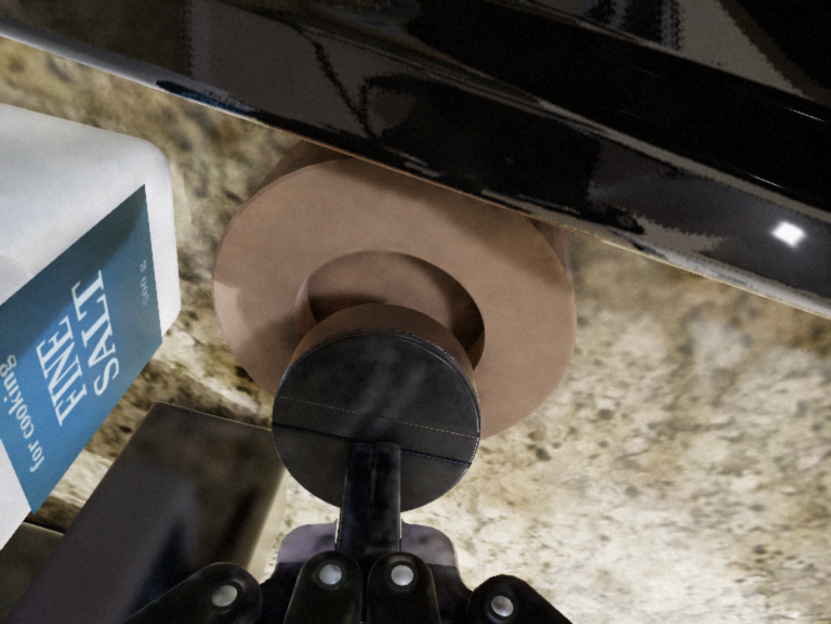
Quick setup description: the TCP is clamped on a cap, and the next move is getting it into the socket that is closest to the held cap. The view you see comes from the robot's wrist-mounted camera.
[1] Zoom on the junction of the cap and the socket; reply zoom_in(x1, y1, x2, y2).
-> zoom_in(170, 110, 560, 500)
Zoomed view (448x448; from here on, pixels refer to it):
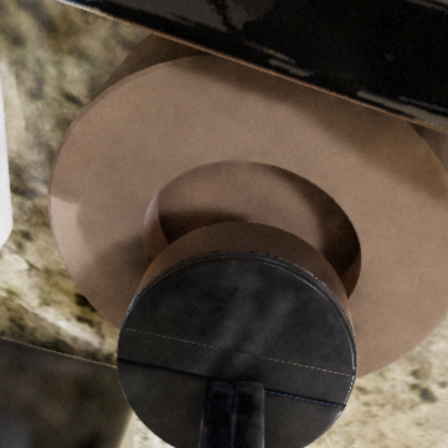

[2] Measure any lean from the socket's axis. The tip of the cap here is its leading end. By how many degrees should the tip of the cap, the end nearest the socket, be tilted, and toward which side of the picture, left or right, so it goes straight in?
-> 3.7° to the right

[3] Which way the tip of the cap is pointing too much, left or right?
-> It points too much to the left.

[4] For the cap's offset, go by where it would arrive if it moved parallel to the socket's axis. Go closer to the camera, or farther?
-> Closer.

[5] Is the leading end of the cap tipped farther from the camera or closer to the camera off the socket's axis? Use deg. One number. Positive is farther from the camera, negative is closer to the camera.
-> 17.9

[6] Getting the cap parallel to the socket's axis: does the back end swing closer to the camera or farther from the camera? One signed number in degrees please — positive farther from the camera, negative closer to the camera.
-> 17.9
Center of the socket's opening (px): [250, 255]
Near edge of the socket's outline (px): [274, 165]
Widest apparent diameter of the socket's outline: 222 px
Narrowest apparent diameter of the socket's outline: 167 px
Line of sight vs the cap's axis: 29.9°
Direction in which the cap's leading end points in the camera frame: [0.01, -0.37, 0.93]
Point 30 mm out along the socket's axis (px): [224, 345]
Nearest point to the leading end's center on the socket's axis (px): [243, 278]
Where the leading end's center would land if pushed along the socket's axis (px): [248, 297]
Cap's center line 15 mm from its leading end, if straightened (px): [230, 366]
